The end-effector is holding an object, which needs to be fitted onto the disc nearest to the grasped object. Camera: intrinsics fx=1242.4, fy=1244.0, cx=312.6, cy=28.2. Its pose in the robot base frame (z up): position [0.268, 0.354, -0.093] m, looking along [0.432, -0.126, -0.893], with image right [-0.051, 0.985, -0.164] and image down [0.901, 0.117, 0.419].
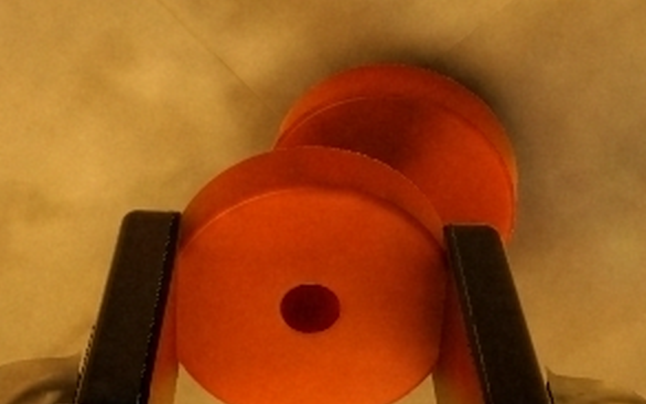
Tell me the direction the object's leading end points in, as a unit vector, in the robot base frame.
[0.02, -0.17, -0.99]
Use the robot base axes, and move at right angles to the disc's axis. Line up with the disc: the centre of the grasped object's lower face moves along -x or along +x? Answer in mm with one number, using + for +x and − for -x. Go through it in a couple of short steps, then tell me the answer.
Move right ≈ 8.3 mm, along [0.13, 0.99, 0.00]
Move to the far side ≈ 0.9 mm, along [0.99, -0.13, 0.00]
x: 8.3 × 0.13 + 0.9 × 0.99 = 2.0 mm
So: 2.0
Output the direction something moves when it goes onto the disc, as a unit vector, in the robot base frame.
[0.00, 0.00, -1.00]
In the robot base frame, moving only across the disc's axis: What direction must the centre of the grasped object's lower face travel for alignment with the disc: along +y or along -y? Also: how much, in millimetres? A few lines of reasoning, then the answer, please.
Move right ≈ 8.3 mm, along [0.13, 0.99, 0.00]
Move to the far side ≈ 0.9 mm, along [0.99, -0.13, 0.00]
y: 8.3 × 0.99 + 0.9 × -0.13 = 8.1 mm
So: 8.1 mm +y
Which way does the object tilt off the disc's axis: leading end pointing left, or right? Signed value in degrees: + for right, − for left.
-10
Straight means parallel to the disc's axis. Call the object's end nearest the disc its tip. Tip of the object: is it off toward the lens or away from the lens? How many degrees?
Away from the lens, 2°
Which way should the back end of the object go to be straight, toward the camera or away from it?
Away from the camera, by 2°.
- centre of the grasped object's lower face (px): (309, 264)
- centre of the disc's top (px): (386, 206)
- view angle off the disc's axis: 34°
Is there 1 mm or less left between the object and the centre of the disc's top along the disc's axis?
no
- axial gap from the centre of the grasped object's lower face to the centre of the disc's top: 18.6 mm
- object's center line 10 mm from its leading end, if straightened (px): (295, 312)
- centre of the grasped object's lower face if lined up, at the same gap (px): (370, 285)
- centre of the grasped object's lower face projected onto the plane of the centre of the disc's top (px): (331, 187)
